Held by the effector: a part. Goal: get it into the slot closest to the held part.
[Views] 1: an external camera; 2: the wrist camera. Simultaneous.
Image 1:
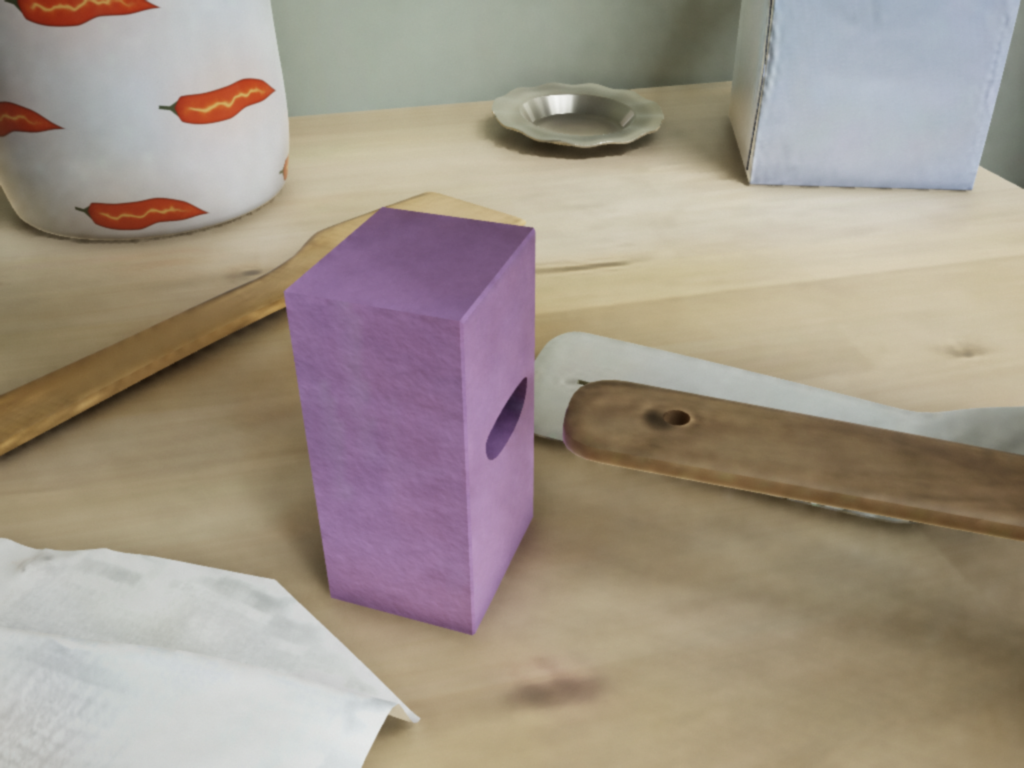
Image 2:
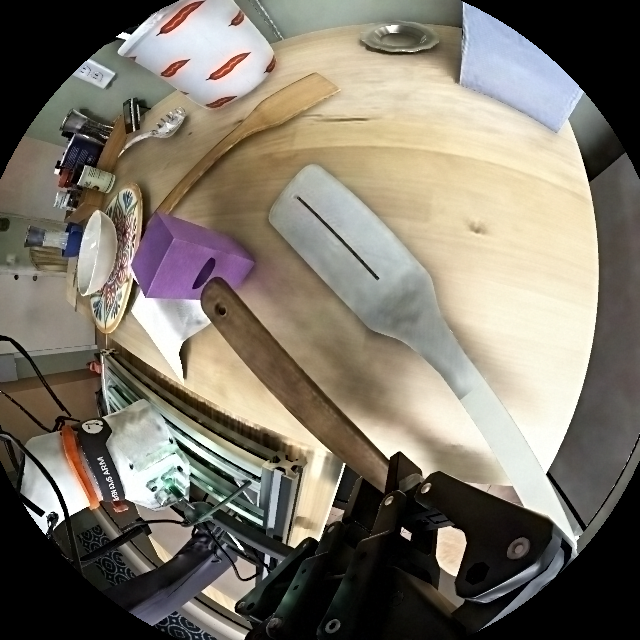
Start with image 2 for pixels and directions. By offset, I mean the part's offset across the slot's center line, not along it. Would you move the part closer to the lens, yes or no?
No
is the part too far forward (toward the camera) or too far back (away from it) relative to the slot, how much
too far forward, 4.2 mm
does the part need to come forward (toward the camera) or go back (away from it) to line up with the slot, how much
back, 4.2 mm
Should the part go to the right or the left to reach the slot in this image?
The right
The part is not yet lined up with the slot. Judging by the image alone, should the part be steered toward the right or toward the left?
Toward the right
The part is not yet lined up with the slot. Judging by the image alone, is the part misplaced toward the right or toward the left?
Toward the left
